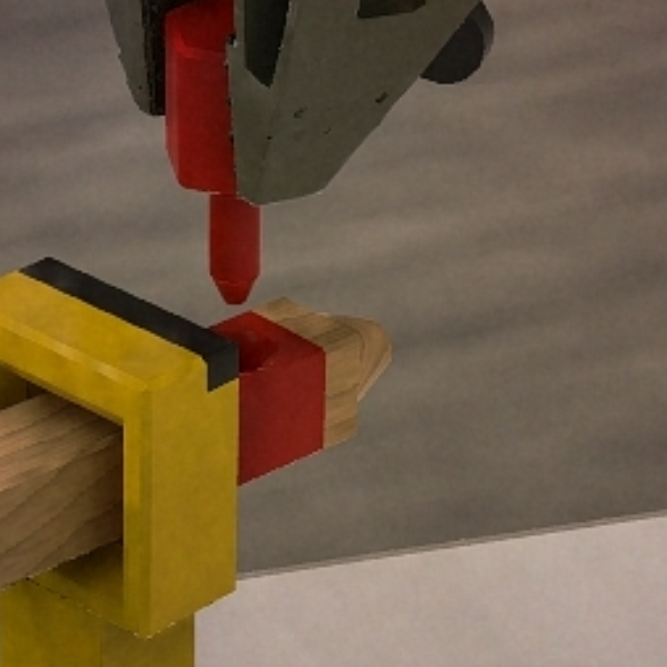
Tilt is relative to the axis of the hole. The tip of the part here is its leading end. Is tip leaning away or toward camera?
away
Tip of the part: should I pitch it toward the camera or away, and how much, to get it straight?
Toward, 8°
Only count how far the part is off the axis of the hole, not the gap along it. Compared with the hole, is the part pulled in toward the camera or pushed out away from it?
Pushed out
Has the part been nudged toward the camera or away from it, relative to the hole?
Away from it
